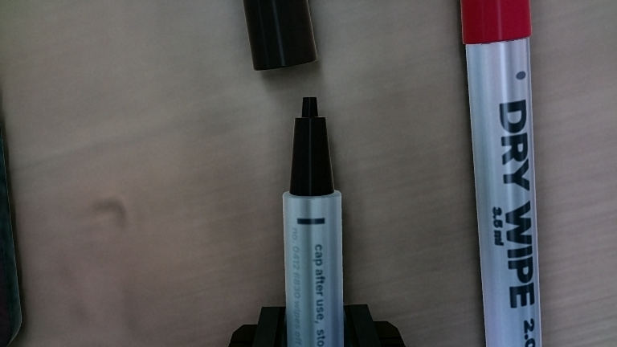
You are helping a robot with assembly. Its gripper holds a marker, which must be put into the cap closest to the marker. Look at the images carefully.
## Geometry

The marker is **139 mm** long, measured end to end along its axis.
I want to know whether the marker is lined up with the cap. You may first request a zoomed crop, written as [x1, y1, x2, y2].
[200, 30, 390, 220]
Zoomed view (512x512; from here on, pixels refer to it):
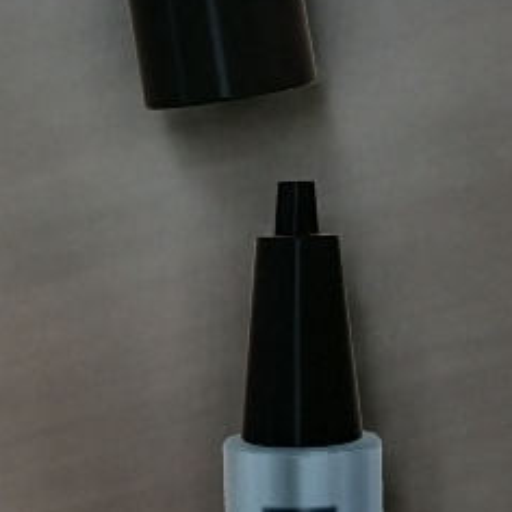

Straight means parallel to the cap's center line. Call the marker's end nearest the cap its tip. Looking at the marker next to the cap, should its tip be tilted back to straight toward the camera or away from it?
Its tip should be tilted back toward the camera.

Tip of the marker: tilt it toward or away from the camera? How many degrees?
Toward, 7°

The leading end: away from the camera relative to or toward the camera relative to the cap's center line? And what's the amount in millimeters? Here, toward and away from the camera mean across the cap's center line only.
Unclear from this view: somewhere between 8.0 mm toward and 8.0 mm away. I'd look again from closer, or from another side.

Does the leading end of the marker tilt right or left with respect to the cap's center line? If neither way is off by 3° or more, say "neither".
right

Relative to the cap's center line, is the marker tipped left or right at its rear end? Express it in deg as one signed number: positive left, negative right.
+8

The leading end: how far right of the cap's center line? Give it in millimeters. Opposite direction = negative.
+4.7

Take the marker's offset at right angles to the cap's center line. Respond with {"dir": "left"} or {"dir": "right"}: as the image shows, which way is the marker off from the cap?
{"dir": "right"}
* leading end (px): (295, 181)
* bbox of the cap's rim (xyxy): [157, 83, 305, 108]
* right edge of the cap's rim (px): (305, 83)
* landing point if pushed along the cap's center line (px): (280, 88)
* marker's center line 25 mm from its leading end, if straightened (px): (335, 430)
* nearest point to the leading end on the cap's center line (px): (246, 186)
